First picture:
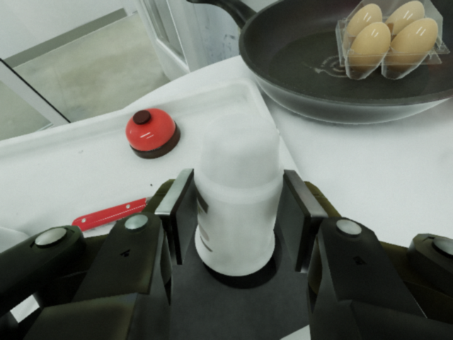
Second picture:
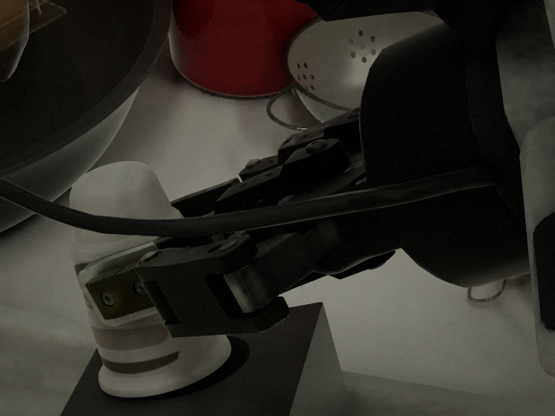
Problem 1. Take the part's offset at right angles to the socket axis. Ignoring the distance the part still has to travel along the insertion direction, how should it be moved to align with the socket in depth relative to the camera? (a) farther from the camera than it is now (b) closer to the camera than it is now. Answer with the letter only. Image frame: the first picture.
b
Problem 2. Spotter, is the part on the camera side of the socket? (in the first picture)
No
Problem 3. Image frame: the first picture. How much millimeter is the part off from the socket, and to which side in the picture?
4.0 mm to the left
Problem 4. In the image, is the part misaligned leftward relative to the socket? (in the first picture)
Yes
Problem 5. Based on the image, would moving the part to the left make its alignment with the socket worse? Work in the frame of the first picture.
Yes
